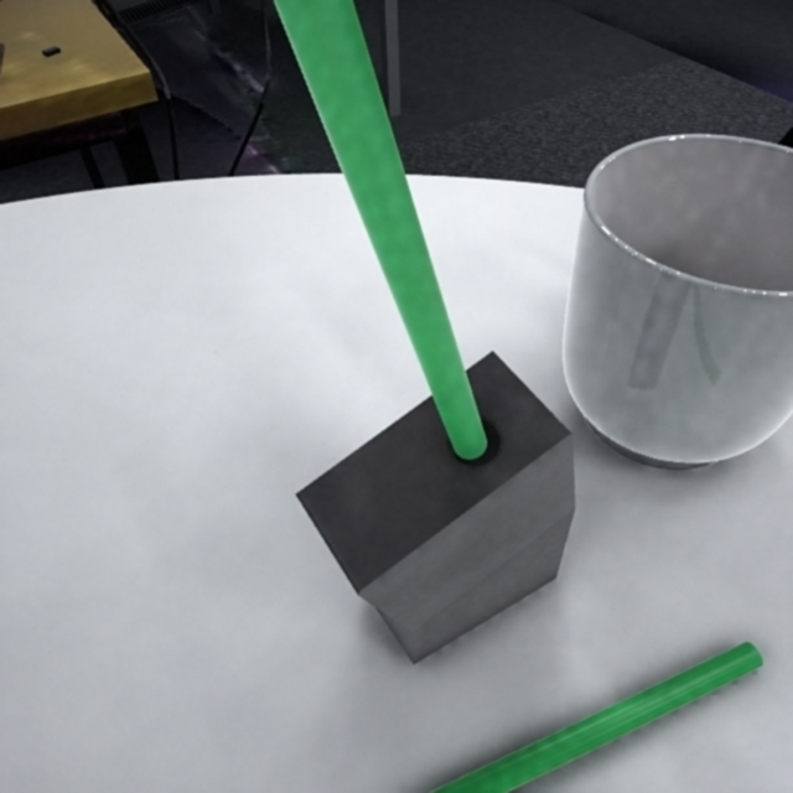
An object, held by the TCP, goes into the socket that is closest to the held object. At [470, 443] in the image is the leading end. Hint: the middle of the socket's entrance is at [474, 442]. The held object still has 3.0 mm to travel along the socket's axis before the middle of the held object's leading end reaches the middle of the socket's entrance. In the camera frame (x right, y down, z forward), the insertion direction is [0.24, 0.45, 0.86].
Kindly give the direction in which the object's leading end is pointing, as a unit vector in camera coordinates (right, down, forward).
[0.24, 0.50, 0.83]

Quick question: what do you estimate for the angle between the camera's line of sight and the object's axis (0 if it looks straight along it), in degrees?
28°

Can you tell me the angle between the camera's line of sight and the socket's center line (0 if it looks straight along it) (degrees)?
24°

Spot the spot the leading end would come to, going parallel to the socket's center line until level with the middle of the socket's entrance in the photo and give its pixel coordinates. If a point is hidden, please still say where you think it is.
[471, 448]

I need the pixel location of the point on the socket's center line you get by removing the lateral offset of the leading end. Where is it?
[473, 436]

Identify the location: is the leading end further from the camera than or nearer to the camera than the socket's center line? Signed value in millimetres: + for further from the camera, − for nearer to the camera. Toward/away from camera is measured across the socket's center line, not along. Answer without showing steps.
-1

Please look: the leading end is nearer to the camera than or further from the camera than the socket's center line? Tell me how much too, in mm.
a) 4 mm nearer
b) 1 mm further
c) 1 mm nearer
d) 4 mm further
c

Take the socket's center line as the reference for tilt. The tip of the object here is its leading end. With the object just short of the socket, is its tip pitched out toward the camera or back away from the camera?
Out toward the camera

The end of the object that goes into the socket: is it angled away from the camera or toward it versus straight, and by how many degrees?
Toward the camera, 3°

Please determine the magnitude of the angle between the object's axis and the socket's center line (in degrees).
4°
